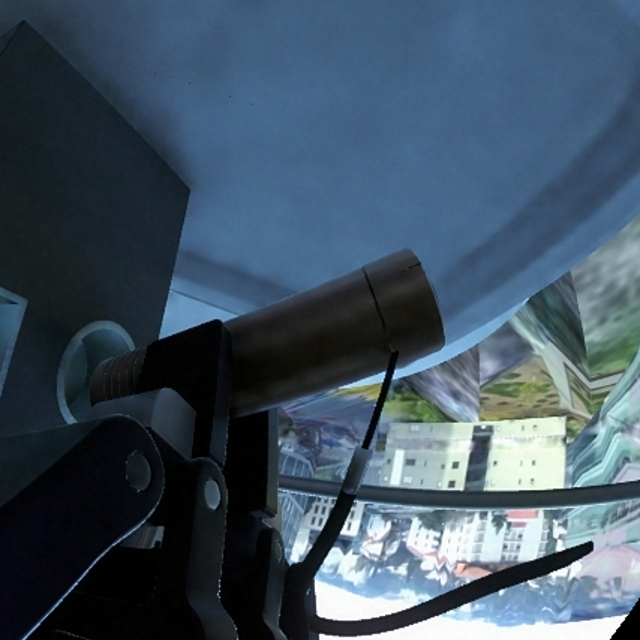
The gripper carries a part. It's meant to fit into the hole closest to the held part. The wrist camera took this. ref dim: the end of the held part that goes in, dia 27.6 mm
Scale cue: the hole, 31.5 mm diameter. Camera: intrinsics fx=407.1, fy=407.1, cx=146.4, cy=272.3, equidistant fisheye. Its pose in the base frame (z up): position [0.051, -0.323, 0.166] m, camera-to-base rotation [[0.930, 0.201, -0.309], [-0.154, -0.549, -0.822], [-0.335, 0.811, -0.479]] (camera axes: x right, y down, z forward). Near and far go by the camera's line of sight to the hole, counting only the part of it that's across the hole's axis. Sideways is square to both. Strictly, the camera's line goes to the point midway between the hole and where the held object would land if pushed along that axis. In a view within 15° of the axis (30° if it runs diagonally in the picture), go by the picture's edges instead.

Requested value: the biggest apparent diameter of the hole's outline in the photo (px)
100 px

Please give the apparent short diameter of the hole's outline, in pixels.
69 px

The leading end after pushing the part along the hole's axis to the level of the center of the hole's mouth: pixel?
[106, 399]

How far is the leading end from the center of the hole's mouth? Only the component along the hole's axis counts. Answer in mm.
5.3 mm

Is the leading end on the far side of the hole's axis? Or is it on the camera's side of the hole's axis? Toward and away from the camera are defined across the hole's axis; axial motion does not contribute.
Far side

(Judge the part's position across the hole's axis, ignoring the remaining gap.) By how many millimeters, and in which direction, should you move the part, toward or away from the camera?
4.0 mm toward the camera

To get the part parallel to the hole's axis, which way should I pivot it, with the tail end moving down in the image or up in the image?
Down

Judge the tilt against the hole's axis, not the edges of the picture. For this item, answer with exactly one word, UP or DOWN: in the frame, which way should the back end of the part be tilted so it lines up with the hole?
DOWN

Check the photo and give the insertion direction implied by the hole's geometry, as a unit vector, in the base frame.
[-0.92, -0.39, 0.00]

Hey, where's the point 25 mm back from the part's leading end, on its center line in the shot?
[189, 382]

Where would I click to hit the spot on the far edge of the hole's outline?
[132, 386]

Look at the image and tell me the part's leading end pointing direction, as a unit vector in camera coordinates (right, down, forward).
[-0.81, 0.38, 0.46]

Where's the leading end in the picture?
[119, 402]

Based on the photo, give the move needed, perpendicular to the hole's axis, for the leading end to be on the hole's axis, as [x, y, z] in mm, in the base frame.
[-2.1, 4.9, -4.7]

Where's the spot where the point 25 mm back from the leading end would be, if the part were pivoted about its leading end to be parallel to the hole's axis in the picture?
[189, 416]

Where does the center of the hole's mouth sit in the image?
[102, 379]

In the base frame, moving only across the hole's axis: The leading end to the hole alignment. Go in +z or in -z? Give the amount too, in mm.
-z, 4.7 mm

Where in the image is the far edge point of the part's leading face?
[145, 406]
